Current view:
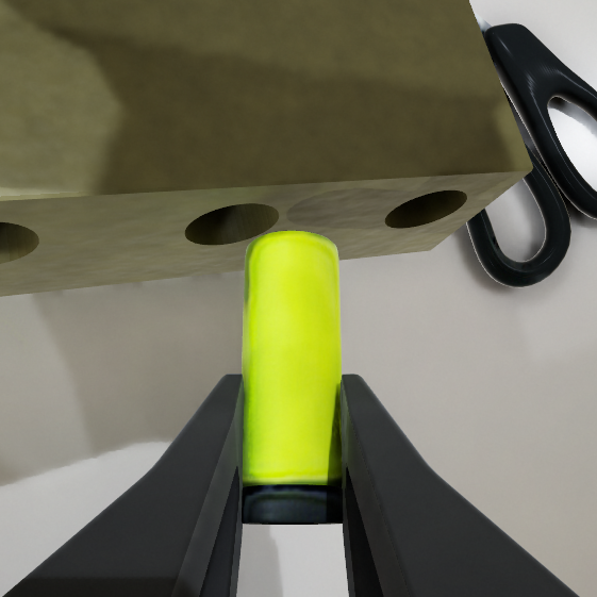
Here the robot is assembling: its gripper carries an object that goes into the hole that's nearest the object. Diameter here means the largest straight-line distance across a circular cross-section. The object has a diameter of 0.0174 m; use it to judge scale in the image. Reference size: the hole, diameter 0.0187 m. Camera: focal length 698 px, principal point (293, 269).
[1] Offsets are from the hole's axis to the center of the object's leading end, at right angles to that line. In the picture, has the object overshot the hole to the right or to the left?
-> It has overshot to the right.
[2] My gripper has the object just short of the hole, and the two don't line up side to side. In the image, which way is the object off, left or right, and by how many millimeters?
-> Right, 10.0 mm
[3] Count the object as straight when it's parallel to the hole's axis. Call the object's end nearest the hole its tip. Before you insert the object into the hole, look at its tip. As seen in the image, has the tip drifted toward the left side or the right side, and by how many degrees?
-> The right side, 13 degrees
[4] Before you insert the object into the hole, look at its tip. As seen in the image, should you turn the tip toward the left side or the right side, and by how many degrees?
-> The left side, 13 degrees
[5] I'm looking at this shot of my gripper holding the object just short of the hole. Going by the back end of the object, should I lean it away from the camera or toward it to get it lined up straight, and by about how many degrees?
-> Away from the camera, 3°
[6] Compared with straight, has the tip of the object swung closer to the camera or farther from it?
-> farther
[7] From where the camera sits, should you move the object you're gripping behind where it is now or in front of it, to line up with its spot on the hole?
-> Behind
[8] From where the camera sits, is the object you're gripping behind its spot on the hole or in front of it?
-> In front
